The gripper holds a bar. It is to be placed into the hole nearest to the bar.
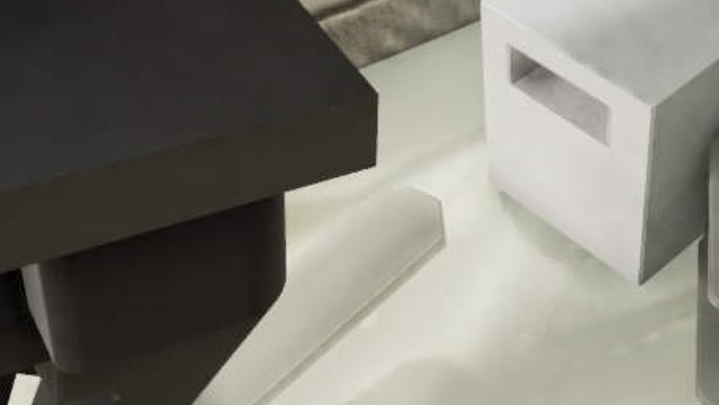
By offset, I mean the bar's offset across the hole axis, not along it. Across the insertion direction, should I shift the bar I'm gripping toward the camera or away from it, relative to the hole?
I should shift it toward the camera.

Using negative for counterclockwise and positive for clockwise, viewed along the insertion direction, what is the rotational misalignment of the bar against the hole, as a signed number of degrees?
-4°

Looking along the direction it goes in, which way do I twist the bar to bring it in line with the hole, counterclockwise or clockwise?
Twist it 4° clockwise.

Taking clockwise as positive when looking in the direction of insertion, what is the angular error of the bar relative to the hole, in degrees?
-4°

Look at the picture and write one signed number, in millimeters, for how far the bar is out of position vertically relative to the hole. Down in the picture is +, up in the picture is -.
+2 mm

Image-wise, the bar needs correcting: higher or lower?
Higher

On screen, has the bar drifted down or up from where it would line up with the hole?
Down

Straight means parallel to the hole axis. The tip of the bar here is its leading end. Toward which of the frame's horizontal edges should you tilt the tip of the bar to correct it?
Toward the bottom edge

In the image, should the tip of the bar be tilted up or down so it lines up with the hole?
down

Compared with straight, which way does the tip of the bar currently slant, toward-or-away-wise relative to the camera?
Toward the camera

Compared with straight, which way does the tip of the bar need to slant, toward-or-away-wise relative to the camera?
Away from the camera
